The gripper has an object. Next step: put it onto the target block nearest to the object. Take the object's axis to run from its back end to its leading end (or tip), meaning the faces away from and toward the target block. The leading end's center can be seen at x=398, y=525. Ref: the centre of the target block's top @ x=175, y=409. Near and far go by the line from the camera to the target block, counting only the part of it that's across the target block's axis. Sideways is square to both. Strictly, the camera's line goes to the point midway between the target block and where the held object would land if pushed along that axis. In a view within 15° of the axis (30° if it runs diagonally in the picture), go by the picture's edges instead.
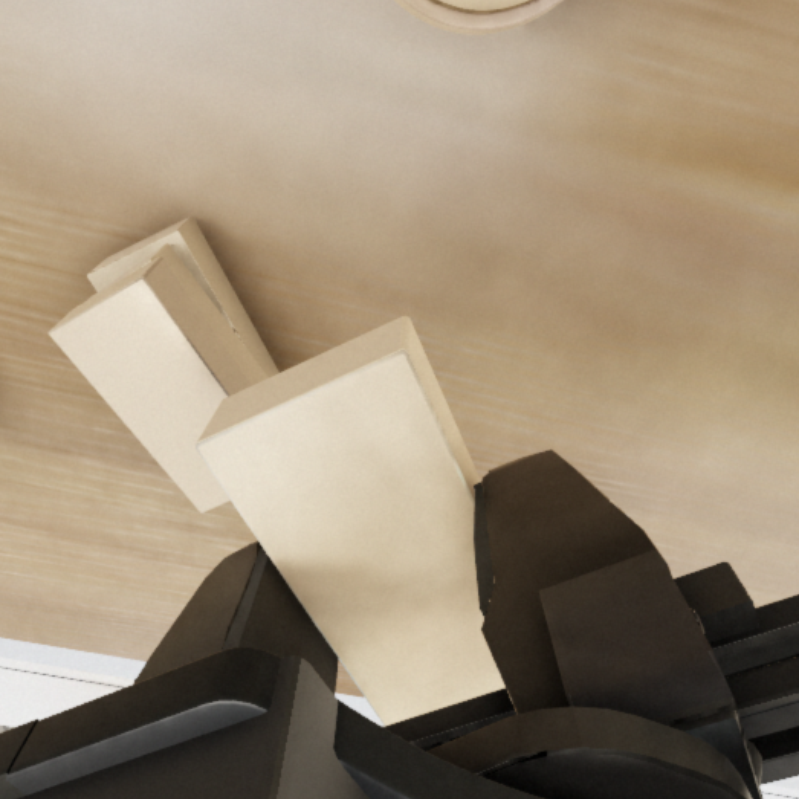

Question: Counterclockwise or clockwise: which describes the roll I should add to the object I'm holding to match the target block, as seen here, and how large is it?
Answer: Counterclockwise, 2°.
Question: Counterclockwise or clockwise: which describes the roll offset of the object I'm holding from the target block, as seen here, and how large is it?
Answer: Clockwise, 2°.
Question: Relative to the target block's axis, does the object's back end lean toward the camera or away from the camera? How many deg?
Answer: toward, 5°
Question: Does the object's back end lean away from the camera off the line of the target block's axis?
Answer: no
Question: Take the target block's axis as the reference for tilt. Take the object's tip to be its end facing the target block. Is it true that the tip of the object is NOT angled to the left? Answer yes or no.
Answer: yes
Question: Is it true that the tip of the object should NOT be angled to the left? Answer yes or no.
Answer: no
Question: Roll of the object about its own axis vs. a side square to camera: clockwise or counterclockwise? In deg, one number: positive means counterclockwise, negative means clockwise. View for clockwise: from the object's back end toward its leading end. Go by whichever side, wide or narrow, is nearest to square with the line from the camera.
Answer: 26
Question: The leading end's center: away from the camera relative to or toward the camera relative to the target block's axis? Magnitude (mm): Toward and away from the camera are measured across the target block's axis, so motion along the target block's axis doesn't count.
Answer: toward, 36.7 mm
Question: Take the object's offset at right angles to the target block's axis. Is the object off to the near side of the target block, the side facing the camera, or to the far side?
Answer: near
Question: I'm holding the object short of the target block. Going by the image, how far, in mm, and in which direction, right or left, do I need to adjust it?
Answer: 47.9 mm, left
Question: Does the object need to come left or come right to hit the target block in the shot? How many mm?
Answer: Left, 47.9 mm
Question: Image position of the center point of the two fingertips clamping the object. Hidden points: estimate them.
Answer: x=397, y=546
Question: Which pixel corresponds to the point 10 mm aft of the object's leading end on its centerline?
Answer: x=397, y=562
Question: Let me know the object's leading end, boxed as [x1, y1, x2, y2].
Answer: [219, 312, 545, 674]
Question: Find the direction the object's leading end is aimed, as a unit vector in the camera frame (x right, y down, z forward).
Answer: [0.04, -0.57, 0.82]
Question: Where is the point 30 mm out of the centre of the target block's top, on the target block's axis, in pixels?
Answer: x=137, y=475
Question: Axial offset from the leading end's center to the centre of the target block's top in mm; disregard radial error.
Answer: 66.5 mm
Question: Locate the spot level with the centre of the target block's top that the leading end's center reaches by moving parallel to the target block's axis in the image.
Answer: x=404, y=352
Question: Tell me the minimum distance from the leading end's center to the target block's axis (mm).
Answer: 60.4 mm
